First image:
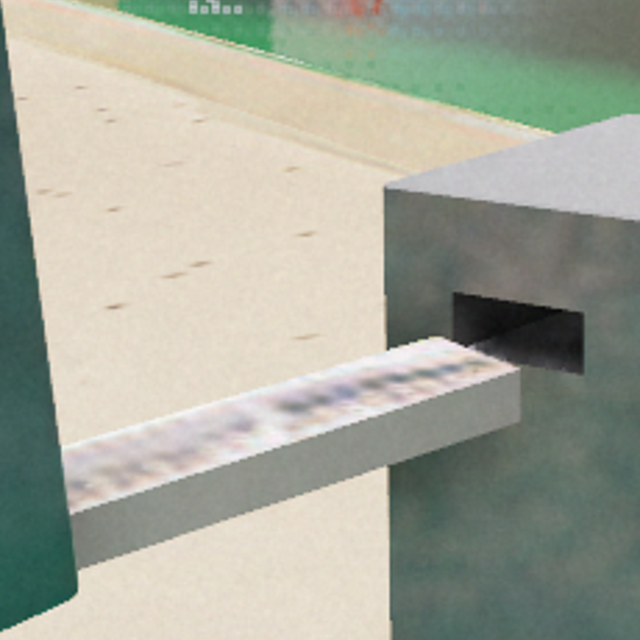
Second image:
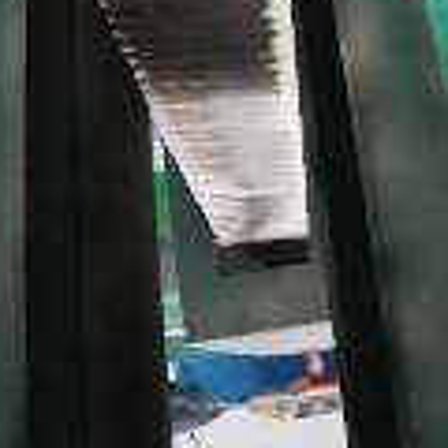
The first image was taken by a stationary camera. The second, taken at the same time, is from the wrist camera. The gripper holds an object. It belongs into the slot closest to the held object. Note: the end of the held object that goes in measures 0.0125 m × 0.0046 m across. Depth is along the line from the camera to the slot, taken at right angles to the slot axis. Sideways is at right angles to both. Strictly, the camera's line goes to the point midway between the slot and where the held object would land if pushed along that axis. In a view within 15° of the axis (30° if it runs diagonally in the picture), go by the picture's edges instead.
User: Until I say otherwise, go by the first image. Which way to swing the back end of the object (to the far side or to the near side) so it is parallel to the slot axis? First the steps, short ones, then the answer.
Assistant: Leading end at [484, 375]
30 mm back along its center line: [204, 462]
If it were straight, that would be at [262, 462]
The difference has a component of 61.2 px to the far side
At about 9.41 px/mm, that's 61.2 / 9.41 = 6.5 mm
Its back end leans asin(6.5 / 30) = 13° that way, so its leading end points to the near side
Answer: Near side

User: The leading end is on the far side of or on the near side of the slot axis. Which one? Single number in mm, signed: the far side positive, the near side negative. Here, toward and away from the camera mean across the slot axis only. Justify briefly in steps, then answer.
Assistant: The first image: leading end at [484, 375], slot at [516, 332]
The second image: leading end at [262, 223], slot at [261, 251]
Let g be the gap along the axis, d the offset away from the first image's camera, and s the offset downward in the first image
s ≈ 2.4 mm
In the first image it looks 3.8 mm out along the axis: 0.6 g + 0.8 d - 0.01 s = 3.8
In the second image it looks 1.5 mm out along the axis: 0.3 g - 0.47 d + 0.83 s = 1.5
Solving: g = 2.7 mm, d = 2.8 mm
Answer: 2.8

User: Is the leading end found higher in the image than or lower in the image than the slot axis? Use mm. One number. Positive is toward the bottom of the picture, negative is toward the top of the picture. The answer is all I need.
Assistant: 2.4

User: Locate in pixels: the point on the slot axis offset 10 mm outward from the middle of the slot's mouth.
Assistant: [448, 358]

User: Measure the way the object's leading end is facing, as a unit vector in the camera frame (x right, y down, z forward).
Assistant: [0.80, -0.20, 0.57]

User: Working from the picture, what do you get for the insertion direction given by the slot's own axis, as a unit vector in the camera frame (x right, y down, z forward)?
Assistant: [0.65, -0.18, 0.74]

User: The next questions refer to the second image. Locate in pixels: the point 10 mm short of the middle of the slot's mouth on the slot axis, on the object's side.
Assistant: [240, 241]

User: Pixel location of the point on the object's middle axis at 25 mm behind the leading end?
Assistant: [249, 169]

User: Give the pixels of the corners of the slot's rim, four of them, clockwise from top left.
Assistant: [213, 240], [304, 223], [310, 262], [218, 278]

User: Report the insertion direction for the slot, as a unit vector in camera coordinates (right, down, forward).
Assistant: [0.26, 0.28, 0.92]

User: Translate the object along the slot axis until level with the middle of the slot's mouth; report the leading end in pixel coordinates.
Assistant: [268, 226]

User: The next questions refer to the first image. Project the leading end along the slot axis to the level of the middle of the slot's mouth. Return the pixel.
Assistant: [502, 368]

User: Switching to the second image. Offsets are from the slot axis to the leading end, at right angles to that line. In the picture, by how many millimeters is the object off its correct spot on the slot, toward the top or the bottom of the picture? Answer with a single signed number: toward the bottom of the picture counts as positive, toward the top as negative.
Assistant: -3.6 mm
